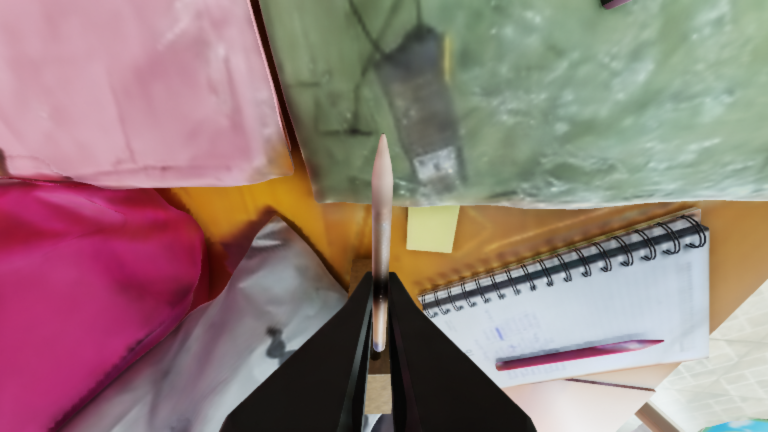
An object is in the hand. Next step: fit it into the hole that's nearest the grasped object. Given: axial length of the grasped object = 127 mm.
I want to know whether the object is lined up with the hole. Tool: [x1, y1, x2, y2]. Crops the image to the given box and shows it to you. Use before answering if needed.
[320, 280, 420, 380]
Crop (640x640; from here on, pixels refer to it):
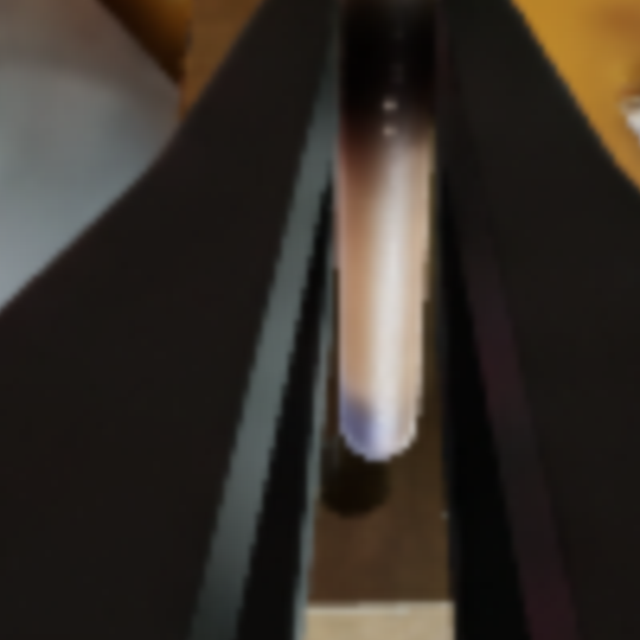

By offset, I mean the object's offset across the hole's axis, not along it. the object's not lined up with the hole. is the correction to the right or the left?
to the left

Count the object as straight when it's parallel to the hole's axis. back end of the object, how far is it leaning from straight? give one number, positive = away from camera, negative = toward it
-6°

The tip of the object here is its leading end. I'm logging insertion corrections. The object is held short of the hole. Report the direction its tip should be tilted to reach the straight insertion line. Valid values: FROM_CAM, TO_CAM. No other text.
TO_CAM

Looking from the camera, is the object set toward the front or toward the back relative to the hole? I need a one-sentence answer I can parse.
It is set toward the back.

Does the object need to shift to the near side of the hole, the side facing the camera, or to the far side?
near

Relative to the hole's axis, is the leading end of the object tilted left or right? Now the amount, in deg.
0°
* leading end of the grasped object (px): [378, 427]
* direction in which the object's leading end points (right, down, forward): [-0.02, 0.81, 0.58]
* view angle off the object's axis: 26°
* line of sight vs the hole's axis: 31°
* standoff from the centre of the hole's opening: 2.9 mm
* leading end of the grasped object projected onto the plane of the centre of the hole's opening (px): [377, 445]
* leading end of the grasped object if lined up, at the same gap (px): [352, 454]
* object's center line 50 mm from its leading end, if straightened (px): [391, 41]
